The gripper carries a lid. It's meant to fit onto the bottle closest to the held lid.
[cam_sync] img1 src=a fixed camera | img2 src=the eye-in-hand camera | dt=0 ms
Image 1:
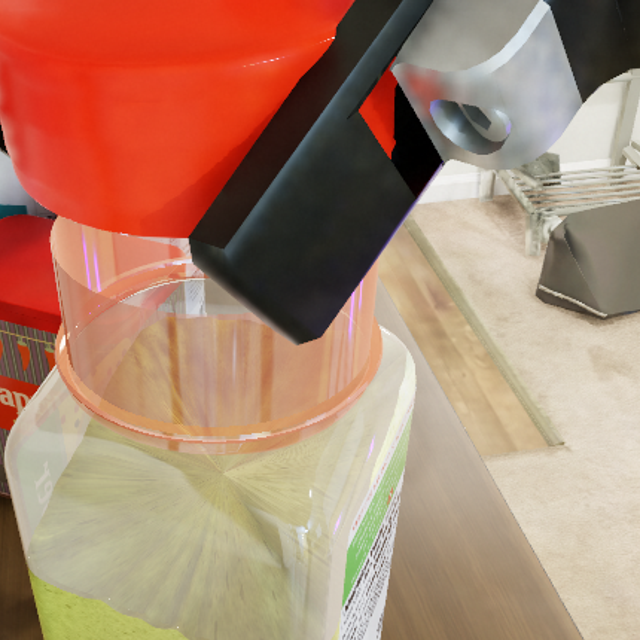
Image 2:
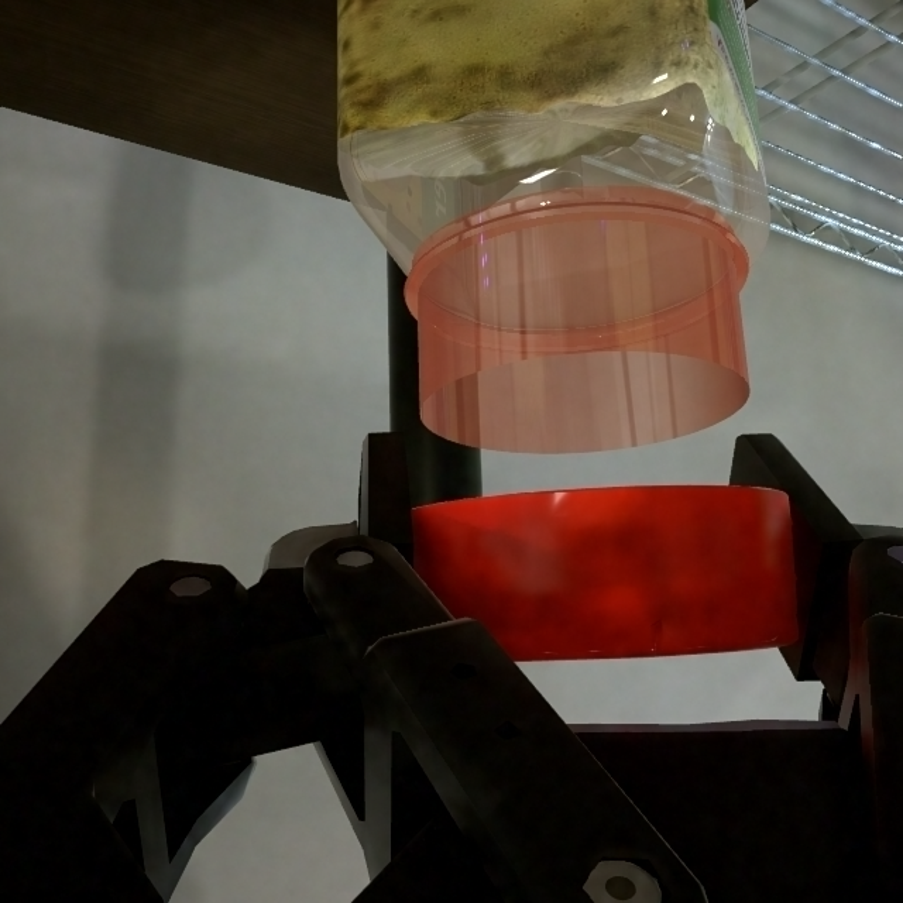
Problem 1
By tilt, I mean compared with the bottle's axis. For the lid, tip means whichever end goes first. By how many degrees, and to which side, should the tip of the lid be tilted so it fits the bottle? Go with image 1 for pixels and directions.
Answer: 5° to the left
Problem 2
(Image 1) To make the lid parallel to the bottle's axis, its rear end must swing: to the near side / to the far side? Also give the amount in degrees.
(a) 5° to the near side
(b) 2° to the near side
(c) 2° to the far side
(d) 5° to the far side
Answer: d
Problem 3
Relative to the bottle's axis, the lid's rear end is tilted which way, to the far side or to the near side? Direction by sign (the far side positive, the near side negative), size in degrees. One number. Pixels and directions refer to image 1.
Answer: -5
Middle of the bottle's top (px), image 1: (219, 331)
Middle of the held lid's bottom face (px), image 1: (214, 126)
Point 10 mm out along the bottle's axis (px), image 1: (217, 276)
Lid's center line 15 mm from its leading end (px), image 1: (201, 13)
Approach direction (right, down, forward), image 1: [0.00, 0.77, 0.64]
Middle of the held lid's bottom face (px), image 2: (588, 508)
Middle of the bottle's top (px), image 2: (574, 295)
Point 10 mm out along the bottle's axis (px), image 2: (578, 357)
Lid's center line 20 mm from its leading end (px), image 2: (597, 648)
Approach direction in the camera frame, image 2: [-0.03, -0.96, 0.27]
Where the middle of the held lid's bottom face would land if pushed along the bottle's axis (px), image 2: (574, 295)
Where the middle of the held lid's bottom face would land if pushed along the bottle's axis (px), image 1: (219, 331)
